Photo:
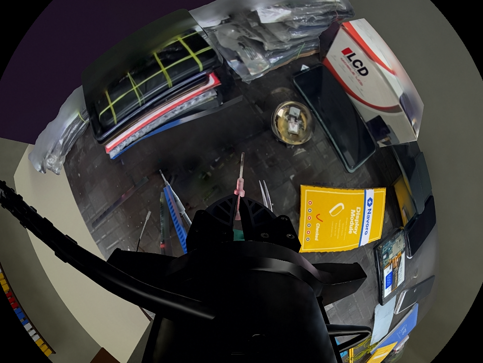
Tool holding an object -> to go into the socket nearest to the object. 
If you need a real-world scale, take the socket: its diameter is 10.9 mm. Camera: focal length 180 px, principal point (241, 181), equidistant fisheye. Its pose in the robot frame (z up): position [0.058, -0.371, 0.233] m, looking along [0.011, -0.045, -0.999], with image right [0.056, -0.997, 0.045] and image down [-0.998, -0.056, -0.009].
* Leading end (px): (237, 217)
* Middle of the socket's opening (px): (241, 236)
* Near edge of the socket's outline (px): (241, 239)
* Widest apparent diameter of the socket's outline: 10 px
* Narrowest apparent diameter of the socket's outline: 6 px
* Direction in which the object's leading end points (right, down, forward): [-0.09, 0.95, 0.29]
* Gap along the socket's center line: 25 mm
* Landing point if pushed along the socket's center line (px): (235, 237)
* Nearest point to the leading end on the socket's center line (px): (242, 216)

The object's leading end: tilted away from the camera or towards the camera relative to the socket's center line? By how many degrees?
Away, 0.3 deg

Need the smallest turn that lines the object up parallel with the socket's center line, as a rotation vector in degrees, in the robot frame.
[0, 0, 1]

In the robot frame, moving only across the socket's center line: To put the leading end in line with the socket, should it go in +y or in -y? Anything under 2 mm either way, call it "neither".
-y

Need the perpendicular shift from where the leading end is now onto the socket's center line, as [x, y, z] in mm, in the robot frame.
[1.0, -5.9, -3.3]

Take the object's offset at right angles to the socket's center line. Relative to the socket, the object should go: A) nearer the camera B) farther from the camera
B

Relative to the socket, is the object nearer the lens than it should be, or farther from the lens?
Nearer
